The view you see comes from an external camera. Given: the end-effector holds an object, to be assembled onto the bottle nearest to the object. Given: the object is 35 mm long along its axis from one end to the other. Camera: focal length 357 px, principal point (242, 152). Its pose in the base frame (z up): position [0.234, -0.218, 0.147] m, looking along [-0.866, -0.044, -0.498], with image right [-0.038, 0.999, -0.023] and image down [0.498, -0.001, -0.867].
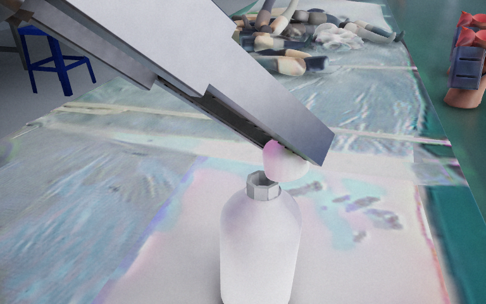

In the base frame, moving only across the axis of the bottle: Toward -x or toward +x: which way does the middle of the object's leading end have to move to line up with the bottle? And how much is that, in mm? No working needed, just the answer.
0.9 mm +x
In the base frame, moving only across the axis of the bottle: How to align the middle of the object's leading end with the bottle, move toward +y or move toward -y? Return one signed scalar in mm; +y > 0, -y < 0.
-9.0
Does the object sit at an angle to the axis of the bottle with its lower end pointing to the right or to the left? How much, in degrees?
8° right
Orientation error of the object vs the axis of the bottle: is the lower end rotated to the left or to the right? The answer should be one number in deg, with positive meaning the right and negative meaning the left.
8
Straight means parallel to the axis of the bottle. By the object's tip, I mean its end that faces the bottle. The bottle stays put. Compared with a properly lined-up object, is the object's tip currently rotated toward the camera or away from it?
The tip is rotated 3° away from the camera.
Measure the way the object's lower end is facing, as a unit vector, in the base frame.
[-0.05, 0.15, -0.99]
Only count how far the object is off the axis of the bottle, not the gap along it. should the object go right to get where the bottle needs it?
no
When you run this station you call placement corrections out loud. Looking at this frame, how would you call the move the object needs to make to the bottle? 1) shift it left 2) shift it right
1
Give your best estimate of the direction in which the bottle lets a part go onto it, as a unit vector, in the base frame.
[0.00, 0.00, -1.00]
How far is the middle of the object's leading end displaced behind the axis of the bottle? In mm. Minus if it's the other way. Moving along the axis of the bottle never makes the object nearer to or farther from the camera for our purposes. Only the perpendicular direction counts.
1.4
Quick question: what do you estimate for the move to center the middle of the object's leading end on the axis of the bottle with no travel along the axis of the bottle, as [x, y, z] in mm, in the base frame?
[0.9, -9.0, 0.0]
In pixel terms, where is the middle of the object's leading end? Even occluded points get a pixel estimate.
(286, 170)
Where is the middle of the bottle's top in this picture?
(262, 179)
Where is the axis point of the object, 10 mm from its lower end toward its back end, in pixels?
(283, 148)
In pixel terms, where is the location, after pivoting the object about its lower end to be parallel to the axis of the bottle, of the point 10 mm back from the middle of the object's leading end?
(287, 147)
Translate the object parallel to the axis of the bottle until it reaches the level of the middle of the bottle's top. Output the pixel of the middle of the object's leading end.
(286, 177)
